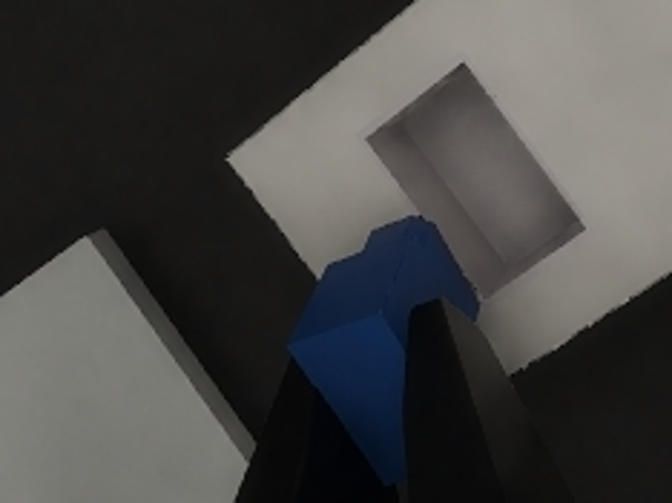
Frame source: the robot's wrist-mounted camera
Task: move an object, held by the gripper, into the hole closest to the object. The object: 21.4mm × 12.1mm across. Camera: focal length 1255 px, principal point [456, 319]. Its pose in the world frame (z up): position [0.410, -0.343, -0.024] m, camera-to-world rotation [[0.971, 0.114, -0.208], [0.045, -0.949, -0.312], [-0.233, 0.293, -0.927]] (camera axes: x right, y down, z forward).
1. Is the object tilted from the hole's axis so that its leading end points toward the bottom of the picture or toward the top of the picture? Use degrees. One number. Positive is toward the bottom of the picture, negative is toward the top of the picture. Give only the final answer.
-17.1
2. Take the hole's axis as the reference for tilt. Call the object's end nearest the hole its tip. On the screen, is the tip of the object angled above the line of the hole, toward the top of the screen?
Yes
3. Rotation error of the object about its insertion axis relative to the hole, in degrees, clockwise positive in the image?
+13.7
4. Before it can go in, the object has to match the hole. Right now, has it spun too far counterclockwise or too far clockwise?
clockwise
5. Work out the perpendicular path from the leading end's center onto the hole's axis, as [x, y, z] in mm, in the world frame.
[4.2, 11.1, 0.0]
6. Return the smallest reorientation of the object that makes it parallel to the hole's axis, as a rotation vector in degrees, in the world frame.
[-17, -3, 0]
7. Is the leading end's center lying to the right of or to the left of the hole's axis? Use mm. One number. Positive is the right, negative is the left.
-4.7
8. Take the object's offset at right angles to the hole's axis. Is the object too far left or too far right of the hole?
left
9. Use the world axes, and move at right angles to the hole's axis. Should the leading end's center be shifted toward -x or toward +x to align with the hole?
+x
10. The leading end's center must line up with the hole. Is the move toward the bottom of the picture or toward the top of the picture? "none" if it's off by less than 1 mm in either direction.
Up
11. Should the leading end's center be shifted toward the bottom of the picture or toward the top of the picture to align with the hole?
Up
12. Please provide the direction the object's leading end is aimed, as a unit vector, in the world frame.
[-0.05, 0.29, -0.95]
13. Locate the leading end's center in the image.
[430, 273]
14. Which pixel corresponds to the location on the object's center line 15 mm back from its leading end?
[404, 342]
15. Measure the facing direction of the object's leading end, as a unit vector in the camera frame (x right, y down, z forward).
[0.18, -0.56, 0.81]
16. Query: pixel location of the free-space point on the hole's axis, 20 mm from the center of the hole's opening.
[435, 218]
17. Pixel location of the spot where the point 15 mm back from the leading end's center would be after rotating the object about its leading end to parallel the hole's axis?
[397, 307]
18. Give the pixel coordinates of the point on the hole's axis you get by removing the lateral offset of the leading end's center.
[467, 190]
